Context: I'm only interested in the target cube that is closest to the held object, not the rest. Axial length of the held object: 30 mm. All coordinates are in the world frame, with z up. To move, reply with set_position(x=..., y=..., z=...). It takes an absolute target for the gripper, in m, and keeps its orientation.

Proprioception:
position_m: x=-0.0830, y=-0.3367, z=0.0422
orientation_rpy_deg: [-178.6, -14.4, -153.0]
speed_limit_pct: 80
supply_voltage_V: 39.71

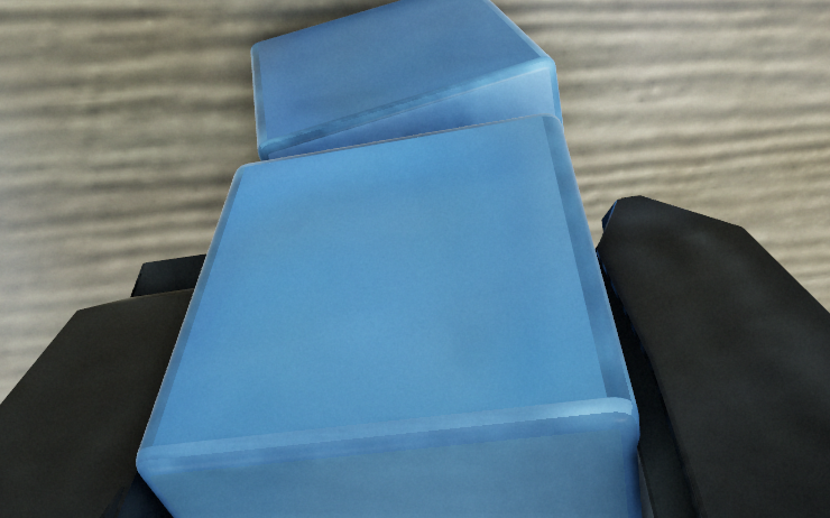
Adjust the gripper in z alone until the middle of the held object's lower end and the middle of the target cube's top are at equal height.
set_position(x=-0.0830, y=-0.3367, z=0.0378)
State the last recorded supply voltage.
39.71 V
